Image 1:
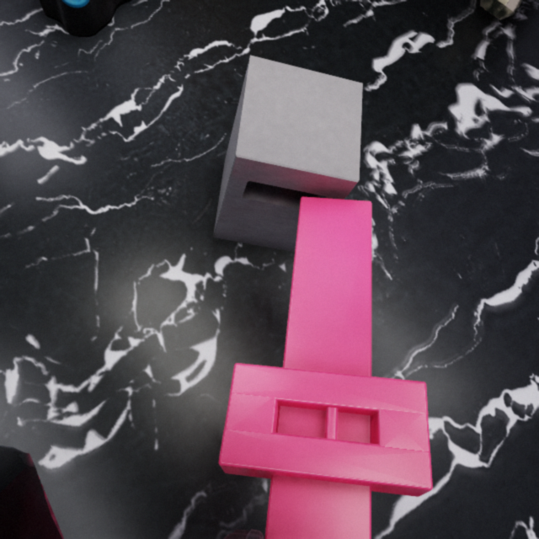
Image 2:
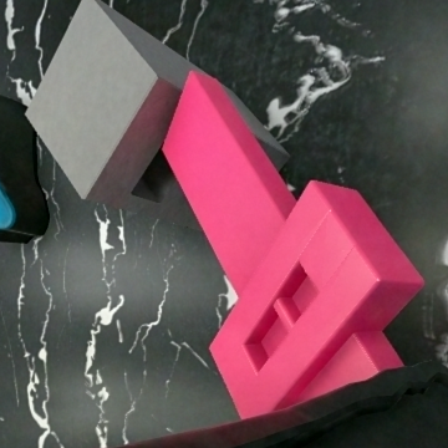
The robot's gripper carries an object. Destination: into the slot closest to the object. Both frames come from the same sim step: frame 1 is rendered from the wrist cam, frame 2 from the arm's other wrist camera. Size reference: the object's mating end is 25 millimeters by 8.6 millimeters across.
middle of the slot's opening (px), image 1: (283, 197)
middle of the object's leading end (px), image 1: (335, 205)
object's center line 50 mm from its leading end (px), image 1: (328, 332)
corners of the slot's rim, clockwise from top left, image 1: (247, 180), (327, 196), (316, 212), (241, 197)
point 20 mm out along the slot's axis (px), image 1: (278, 246)
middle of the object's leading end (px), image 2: (188, 115)
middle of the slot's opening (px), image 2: (169, 163)
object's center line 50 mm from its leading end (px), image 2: (256, 232)
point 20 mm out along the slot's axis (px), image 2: (201, 204)
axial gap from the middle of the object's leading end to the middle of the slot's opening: 4.0 mm
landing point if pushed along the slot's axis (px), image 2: (181, 106)
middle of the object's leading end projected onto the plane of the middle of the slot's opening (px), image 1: (335, 196)

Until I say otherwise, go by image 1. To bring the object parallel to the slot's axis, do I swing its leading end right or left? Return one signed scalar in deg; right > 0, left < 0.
-1

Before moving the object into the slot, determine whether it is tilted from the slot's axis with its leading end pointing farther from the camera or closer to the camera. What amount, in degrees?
farther, 11 degrees

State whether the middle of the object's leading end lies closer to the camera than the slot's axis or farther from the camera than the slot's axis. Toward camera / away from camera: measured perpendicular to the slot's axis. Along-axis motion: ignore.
closer

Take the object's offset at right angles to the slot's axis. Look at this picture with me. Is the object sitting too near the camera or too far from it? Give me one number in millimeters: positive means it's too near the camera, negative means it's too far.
+3.4 mm

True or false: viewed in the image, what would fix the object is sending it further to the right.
False

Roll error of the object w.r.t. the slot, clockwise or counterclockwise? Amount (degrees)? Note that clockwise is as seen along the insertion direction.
counterclockwise, 16 degrees

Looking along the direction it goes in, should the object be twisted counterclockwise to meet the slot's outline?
No.

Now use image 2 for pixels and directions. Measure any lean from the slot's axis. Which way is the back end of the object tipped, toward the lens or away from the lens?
Toward the lens

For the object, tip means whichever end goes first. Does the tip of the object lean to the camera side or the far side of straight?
It leans to the far side, by 9°.
